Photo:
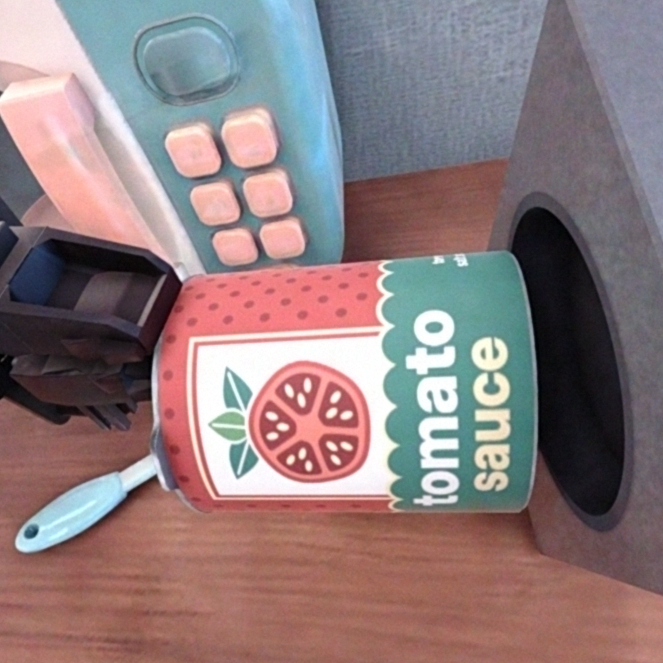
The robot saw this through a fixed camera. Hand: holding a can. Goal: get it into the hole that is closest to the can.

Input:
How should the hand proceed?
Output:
Tilt the can's back end 8.5 deg down in the image and 2.3 deg closer to the camera, pivoting on its leading end. Move the can 2.7 mm up in the image and 15.2 mm closer to the camera. Then push it straight in.
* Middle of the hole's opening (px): x=553, y=361
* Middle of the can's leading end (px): x=510, y=380
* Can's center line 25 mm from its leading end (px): x=411, y=384
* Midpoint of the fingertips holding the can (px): x=178, y=323
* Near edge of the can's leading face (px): x=538, y=376
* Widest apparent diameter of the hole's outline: 315 px
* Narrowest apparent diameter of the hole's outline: 97 px
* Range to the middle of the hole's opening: 13.0 cm
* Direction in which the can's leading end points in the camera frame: [0.98, -0.04, -0.18]
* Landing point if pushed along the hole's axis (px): x=537, y=375
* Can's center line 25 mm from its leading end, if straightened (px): x=412, y=398
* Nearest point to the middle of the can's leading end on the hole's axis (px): x=521, y=367
